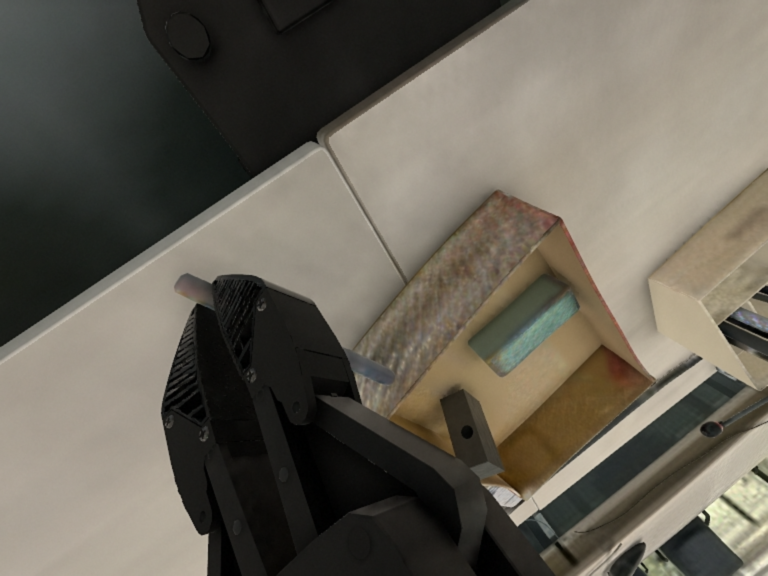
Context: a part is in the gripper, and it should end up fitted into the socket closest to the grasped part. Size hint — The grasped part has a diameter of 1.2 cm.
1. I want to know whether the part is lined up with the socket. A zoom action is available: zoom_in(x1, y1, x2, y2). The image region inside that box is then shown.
zoom_in(320, 280, 530, 490)
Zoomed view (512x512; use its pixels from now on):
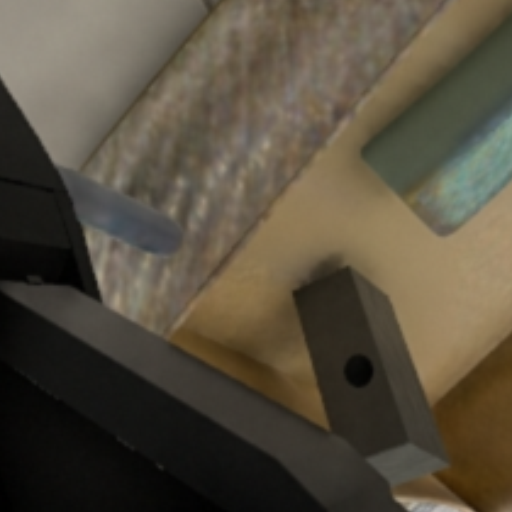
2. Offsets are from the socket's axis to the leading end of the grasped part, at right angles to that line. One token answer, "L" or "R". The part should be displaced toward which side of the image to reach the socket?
L
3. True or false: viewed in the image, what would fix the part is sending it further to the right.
False
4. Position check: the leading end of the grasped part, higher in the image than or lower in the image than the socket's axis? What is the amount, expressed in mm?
2 mm lower
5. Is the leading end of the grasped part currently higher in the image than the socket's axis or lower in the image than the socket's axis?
lower
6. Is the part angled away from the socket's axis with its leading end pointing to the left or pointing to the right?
right
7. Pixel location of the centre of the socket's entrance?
(358, 370)
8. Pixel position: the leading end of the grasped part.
(171, 240)
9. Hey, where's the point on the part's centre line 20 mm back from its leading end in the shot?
(124, 218)
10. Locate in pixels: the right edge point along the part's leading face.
(185, 234)
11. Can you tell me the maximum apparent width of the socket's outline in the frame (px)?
33
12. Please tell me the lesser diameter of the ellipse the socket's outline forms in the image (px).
29
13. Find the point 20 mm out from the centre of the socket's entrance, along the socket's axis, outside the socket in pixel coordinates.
(336, 356)
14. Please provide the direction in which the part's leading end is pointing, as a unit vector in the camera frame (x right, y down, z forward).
[0.68, 0.46, 0.57]
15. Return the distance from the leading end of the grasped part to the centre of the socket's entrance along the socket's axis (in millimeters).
142
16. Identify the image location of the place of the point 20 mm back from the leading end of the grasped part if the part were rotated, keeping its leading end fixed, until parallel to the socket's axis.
(130, 213)
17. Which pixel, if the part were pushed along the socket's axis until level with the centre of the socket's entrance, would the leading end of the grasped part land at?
(375, 371)
